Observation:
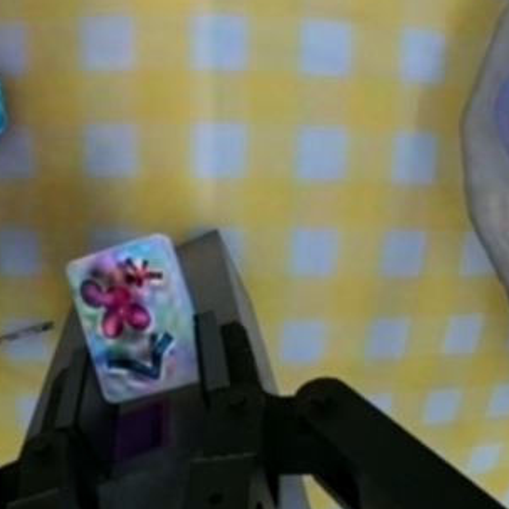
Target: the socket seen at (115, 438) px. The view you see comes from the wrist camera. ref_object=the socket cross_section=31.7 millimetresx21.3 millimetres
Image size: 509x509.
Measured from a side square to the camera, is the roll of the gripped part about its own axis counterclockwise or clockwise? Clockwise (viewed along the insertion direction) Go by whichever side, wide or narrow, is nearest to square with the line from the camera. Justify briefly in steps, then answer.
Across its leading end, its midline runs from (113, 397) to (210, 372)
Square to the camera, that would run from (112, 399) to (210, 370)
So it's rolled about 9° clockwise
Answer: clockwise
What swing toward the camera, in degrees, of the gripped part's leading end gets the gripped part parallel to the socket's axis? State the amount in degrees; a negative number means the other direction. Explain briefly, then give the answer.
If it were straight, the gripped part would be seen about 60° from end-on
It's seen about 79° from end-on
Its back end leans 79 - 60 = 19° away from the camera, so its leading end points toward the camera
Answer: -19
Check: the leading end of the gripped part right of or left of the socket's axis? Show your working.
Leading end at (161, 385), socket at (115, 438)
Gap along the axis ≈ 9.3 mm
Pushed straight in, it lands at (174, 407)
Its miss has a component of 66.5 px right
Scale that way ≈ 3.27 px/mm
Offset = 66.5 / 3.27 = 20.3 mm
Answer: right
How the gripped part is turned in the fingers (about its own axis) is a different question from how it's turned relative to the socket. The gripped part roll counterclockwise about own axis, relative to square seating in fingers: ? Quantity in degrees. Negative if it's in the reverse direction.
+3
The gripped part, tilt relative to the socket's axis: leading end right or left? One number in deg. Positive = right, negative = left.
-15
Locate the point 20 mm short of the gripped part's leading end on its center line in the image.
(142, 321)
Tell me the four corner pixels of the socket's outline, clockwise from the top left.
(76, 432), (162, 401), (161, 444), (66, 476)
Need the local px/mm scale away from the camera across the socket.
1.7
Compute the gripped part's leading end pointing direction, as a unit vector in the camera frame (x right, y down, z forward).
[0.28, 0.96, -0.03]
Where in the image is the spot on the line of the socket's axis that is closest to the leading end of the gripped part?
(100, 417)
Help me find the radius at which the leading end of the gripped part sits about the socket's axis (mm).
20.6 mm
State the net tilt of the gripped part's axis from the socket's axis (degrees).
23°
